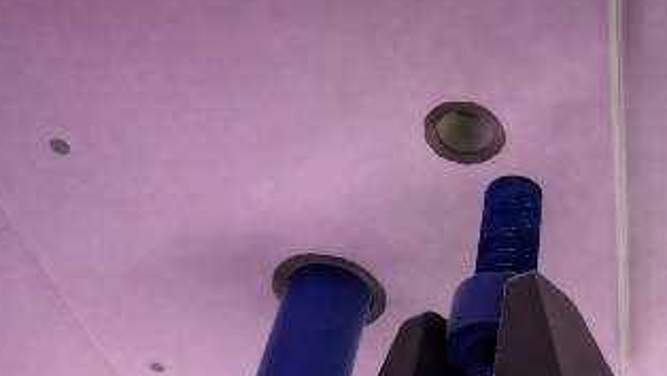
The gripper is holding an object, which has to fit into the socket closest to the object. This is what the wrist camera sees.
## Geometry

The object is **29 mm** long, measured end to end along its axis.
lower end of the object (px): (514, 193)
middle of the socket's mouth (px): (464, 134)
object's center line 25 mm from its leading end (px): (497, 332)
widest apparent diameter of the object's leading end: 58 px
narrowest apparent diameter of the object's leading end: 41 px
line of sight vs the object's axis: 44°
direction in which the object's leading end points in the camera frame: [0.07, -0.75, 0.66]
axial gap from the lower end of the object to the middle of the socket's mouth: 16 mm
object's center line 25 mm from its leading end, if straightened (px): (496, 328)
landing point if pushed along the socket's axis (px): (523, 124)
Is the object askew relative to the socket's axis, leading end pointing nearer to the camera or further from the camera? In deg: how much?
nearer, 2°
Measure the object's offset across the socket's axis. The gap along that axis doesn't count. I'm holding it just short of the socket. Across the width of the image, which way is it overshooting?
To the right.
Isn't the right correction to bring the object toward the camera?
No
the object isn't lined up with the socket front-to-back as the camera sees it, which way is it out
forward, toward the camera
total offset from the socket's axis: 10 mm
